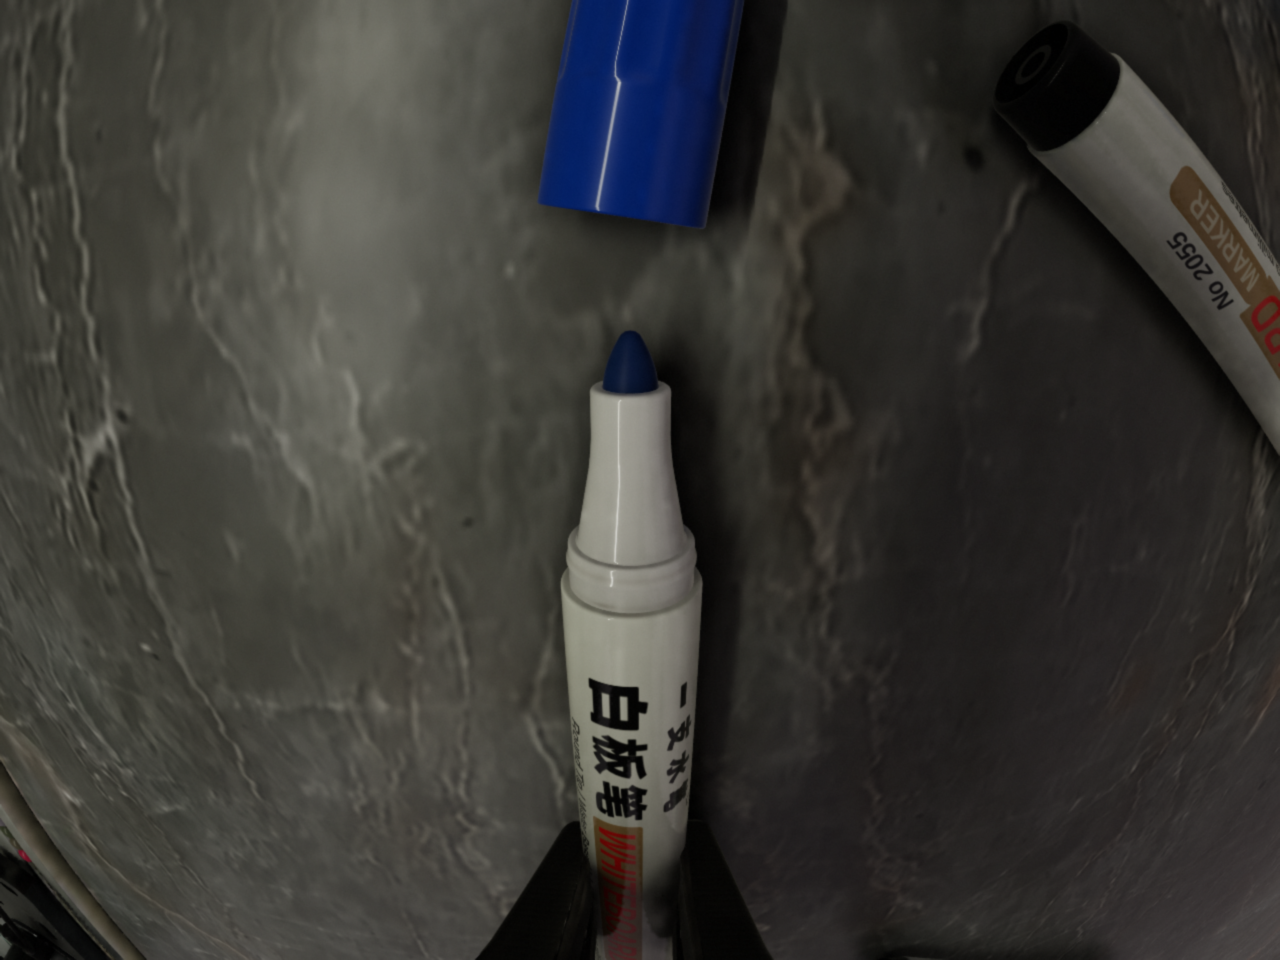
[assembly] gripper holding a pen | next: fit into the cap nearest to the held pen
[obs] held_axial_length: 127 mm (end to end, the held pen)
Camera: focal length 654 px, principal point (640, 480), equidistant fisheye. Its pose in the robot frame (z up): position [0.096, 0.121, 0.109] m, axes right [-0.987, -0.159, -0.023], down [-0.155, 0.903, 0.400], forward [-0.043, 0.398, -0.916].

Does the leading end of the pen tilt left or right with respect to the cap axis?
Left
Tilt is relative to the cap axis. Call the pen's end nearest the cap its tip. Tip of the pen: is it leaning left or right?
Left.
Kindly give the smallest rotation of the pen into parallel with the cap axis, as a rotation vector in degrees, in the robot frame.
[-1, 0, -9]
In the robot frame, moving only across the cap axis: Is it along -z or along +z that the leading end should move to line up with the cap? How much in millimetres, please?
-z, 2 mm
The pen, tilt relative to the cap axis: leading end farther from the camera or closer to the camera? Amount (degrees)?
Farther, 1.1°
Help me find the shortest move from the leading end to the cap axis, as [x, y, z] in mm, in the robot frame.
[2.3, 0.0, -1.9]
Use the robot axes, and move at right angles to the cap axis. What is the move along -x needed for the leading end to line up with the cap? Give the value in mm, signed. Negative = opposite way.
-2
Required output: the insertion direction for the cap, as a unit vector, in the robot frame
[0.00, -1.00, 0.00]
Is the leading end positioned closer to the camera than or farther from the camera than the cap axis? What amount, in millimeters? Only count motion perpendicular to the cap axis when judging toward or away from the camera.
Can't tell exactly from this view: probably between 10 mm closer and 4 mm farther. I'd look again from closer, or from another side.
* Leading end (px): (630, 330)
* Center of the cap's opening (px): (621, 215)
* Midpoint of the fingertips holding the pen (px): (635, 853)
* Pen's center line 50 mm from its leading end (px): (633, 763)
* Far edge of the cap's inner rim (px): (622, 214)
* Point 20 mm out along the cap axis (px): (587, 437)
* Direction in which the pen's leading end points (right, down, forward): [0.00, -0.92, -0.39]
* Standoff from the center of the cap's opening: 9 mm
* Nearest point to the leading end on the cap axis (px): (604, 322)
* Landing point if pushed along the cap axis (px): (648, 219)
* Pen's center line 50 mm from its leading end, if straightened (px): (566, 754)
